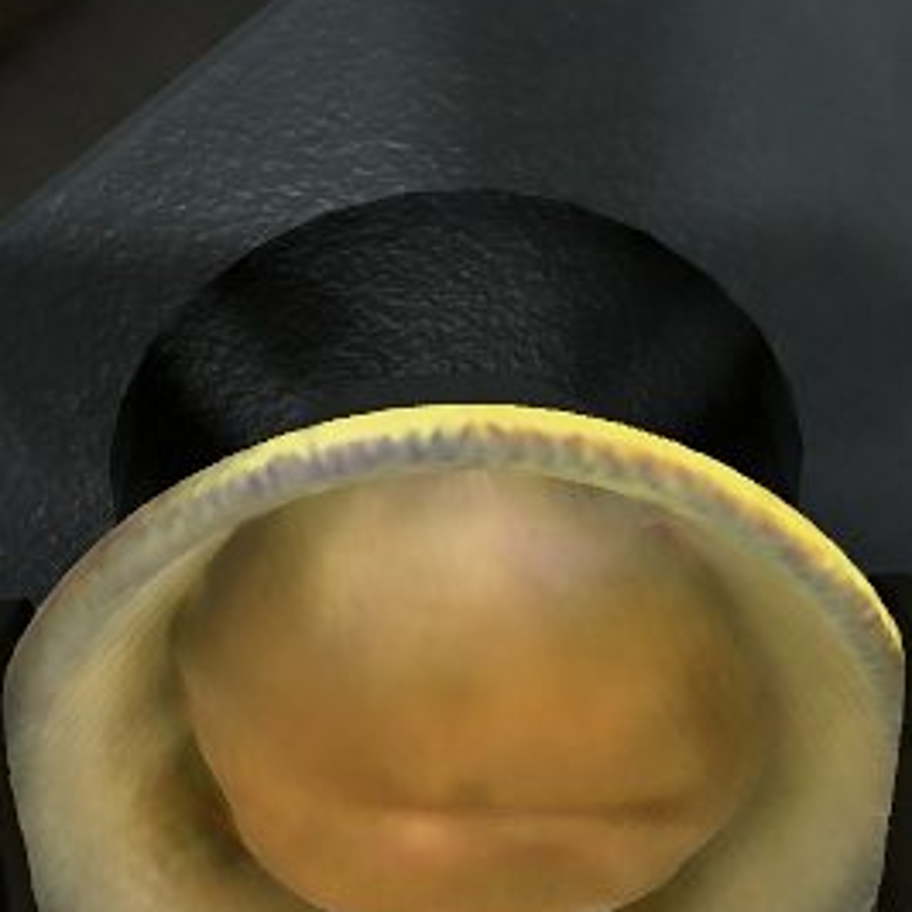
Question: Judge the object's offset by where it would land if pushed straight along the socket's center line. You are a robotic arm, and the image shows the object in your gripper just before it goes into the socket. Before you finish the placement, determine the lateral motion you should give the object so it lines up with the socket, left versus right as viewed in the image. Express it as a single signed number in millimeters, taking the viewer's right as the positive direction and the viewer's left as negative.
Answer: +0.8 mm
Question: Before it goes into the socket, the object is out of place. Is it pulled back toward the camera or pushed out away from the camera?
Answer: Pushed out
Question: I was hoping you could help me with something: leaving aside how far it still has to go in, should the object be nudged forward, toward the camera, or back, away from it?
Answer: forward
